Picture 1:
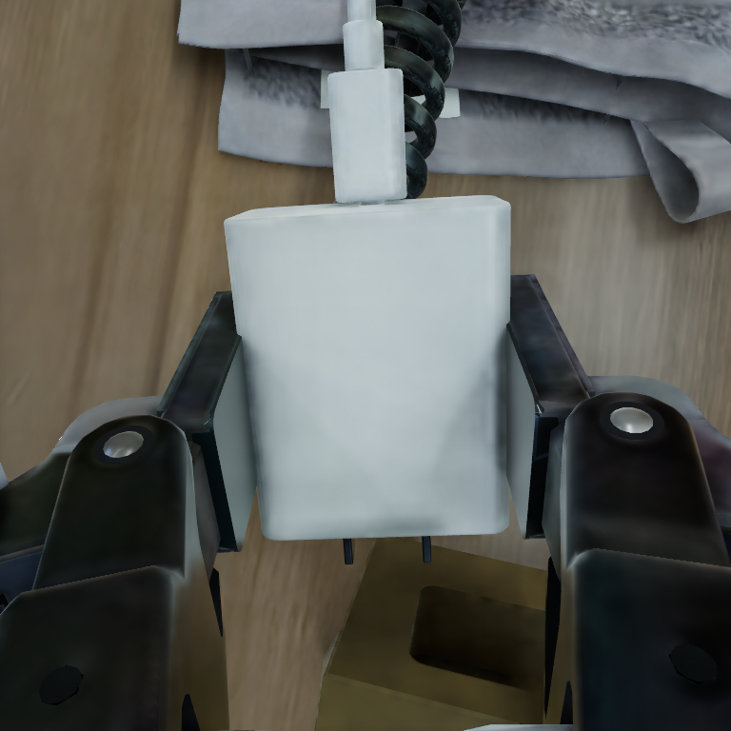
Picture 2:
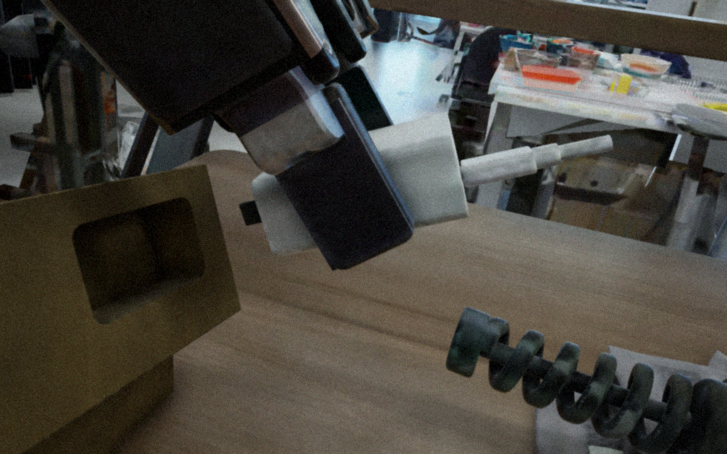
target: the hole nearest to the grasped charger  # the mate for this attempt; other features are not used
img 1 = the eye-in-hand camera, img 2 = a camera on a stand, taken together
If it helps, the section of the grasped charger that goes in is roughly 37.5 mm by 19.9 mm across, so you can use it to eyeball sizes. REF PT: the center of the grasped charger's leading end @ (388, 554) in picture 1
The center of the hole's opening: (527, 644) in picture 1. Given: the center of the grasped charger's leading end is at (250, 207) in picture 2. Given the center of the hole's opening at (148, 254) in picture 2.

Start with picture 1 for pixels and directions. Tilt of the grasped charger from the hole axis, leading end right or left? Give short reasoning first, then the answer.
Leading end at (388, 554)
50 mm back along its center line: (369, 249)
If it were straight, that would be at (437, 251)
The difference has a component of 63.4 px left
At about 6.88 px/mm, that's 63.4 / 6.88 = 9.2 mm
Its tail end leans asin(9.2 / 50) = 11° that way, so its leading end points right
Final answer: right
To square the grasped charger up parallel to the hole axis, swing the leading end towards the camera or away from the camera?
towards
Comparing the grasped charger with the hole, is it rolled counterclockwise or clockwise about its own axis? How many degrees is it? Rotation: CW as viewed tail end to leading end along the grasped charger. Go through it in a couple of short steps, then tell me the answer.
Across its leading end, its midline runs from (346, 555) to (431, 552)
Matched to the hole, that would run from (347, 551) to (430, 556)
So it's rolled about 9° counterclockwise
Final answer: 9 degrees counterclockwise
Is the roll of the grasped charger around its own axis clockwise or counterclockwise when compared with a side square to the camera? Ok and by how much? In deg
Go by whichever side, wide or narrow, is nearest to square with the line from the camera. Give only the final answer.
3 degrees clockwise
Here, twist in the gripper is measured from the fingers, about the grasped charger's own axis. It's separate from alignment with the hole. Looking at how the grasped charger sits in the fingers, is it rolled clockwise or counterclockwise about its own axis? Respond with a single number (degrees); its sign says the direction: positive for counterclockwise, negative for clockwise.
-1
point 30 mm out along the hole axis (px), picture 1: (565, 488)
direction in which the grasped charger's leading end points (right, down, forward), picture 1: [0.06, 0.95, 0.29]
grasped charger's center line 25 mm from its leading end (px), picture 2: (339, 186)
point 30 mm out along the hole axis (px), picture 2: (256, 238)
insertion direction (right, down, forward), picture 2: [-0.92, 0.13, 0.36]
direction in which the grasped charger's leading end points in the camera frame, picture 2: [-0.96, 0.21, 0.19]
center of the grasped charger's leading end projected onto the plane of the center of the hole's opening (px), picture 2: (207, 214)
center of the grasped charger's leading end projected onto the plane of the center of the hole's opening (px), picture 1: (376, 625)
